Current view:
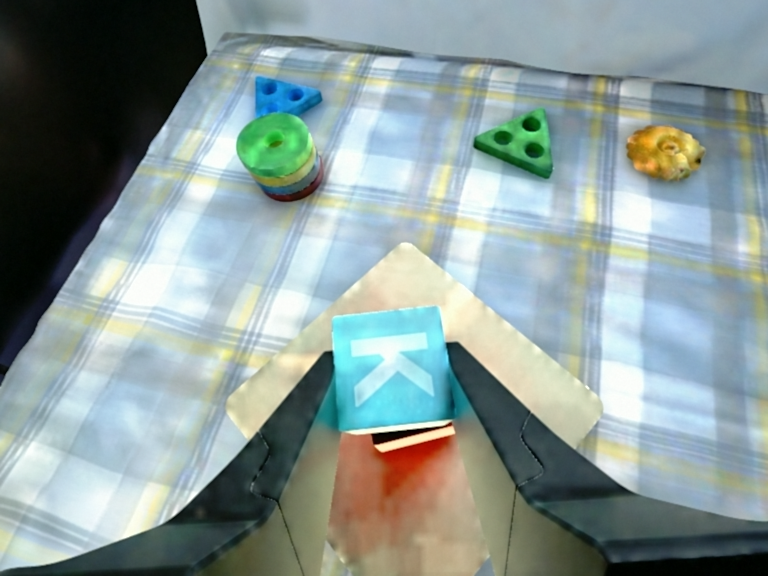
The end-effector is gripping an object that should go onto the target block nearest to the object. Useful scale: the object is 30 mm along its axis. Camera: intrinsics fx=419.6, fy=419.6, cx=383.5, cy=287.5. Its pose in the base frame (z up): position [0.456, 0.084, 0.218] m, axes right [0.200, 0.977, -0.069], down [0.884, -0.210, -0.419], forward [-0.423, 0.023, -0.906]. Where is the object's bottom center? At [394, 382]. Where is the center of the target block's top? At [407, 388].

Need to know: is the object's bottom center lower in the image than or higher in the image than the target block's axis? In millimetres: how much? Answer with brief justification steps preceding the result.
Bottom at [394, 382], target block at [407, 388]
Gap along the axis ≈ 4.0 mm
Pushed straight on, it lands at [395, 384]
Its miss has a component of 4.2 px up in the image
Scale that way ≈ 3.08 px/mm
Offset = 4.2 / 3.08 = 1.4 mm
So: 1.4 mm higher
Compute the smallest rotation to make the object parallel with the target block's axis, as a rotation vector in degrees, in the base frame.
[0, -4, 0]
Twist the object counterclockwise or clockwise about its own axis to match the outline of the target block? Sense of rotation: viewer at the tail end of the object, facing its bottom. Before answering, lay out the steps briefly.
Across its bottom, its midline runs from [349, 386] to [439, 377]
Matched to the target block, that would run from [350, 393] to [438, 371]
So it's rolled about 8° clockwise
So: counterclockwise
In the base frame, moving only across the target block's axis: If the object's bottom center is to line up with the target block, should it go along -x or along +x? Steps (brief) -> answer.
Move right ≈ 3.8 mm, along [0.20, 0.98, 0.00]
Move down in the image ≈ 1.4 mm, along [0.98, -0.20, 0.00]
x: 3.8 × 0.2 + 1.4 × 0.98 = 2.1 mm
So: +x
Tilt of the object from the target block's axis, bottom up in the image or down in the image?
up
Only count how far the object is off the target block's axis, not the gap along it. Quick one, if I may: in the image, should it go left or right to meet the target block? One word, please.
right
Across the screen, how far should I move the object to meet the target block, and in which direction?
3.8 mm to the right
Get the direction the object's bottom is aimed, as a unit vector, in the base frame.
[-0.07, 0.00, -1.00]
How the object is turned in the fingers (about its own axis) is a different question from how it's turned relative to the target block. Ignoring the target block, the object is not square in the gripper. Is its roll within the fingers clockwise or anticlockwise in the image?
Anticlockwise
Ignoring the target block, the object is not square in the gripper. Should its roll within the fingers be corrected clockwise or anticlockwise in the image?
Clockwise
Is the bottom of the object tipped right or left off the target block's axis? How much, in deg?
1° left
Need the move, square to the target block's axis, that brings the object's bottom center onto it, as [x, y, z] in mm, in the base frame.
[2.1, 3.5, 0.0]
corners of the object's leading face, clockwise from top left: [346, 342], [433, 333], [446, 425], [353, 434]
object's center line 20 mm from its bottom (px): [392, 371]
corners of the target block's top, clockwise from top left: [353, 357], [438, 335], [465, 423], [372, 447]
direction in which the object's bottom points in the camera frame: [0.05, 0.35, 0.93]
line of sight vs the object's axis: 8°
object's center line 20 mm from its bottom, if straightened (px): [391, 366]
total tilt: 4°
